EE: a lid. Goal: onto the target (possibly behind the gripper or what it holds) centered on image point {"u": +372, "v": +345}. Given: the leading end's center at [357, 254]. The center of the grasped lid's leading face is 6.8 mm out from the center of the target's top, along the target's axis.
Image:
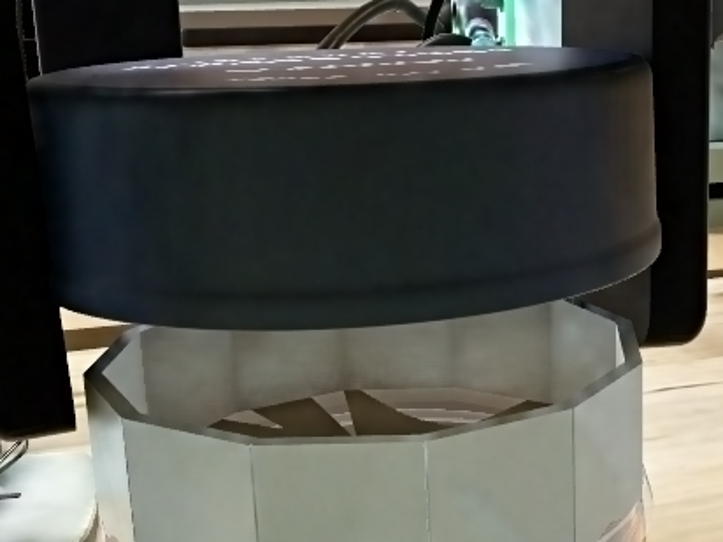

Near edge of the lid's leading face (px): [359, 329]
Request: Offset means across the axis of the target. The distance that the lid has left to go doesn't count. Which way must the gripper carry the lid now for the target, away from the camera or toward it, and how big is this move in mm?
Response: Toward the camera, 5 mm.
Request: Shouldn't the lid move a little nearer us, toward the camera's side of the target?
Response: Yes
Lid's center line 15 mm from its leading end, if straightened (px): [348, 77]
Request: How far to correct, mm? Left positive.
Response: -1 mm
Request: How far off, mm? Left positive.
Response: 1 mm
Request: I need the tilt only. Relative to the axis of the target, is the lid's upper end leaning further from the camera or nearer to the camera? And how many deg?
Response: Further, 2°
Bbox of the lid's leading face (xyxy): [36, 204, 660, 332]
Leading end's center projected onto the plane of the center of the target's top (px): [361, 330]
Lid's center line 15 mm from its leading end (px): [346, 77]
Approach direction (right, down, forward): [0.01, 0.96, 0.27]
